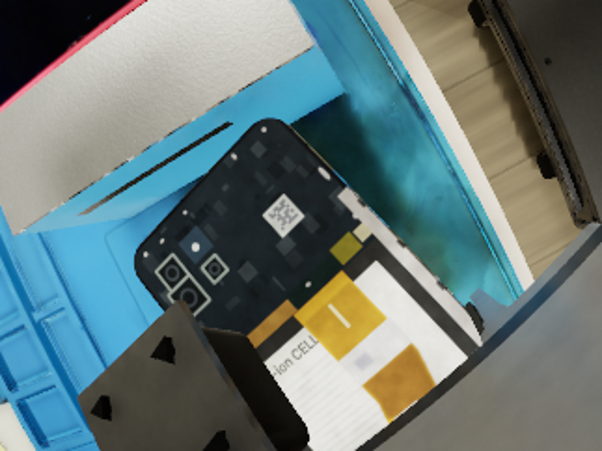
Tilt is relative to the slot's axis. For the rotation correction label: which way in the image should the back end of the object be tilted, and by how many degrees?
Left, 12°

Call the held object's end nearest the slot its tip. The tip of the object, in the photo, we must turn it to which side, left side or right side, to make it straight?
right

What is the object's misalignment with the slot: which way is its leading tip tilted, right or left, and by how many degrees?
Left, 12 degrees

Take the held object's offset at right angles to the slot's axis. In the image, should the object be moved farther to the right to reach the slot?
No

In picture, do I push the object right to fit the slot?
No

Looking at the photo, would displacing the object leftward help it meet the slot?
Yes

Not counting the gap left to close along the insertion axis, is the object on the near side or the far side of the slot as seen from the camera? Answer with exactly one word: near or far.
near

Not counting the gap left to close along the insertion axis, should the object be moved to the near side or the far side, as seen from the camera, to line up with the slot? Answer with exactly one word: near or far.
far

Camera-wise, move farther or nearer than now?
Farther

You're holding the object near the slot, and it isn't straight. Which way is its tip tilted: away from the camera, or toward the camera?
away

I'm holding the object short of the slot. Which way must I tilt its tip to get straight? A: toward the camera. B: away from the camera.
A
